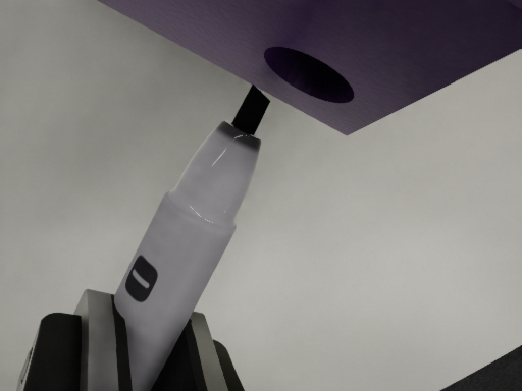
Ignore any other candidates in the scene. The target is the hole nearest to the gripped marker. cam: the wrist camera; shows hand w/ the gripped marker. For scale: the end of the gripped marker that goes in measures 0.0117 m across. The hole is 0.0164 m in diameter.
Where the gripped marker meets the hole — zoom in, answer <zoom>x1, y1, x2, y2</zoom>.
<zoom>130, 20, 420, 310</zoom>
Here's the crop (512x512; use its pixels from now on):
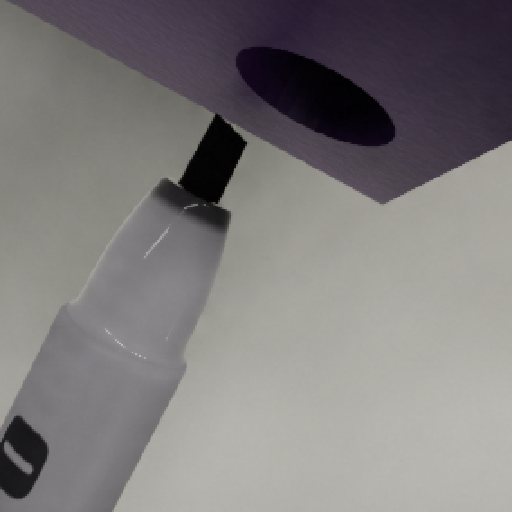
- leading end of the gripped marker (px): [234, 122]
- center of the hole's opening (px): [314, 99]
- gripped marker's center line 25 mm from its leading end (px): [133, 320]
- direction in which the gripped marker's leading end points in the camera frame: [0.46, -0.86, -0.21]
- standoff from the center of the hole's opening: 2 mm
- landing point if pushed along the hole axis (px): [243, 105]
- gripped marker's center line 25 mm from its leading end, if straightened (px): [127, 327]
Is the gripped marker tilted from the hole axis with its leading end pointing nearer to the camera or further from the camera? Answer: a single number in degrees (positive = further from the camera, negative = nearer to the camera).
-15
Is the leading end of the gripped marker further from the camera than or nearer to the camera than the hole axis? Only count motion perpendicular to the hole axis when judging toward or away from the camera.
further
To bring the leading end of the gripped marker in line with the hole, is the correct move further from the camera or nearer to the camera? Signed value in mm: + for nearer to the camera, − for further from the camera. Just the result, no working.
12
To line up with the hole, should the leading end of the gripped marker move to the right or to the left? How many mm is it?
6 mm right
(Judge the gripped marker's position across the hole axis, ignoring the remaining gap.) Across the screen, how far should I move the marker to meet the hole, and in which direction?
6 mm to the right
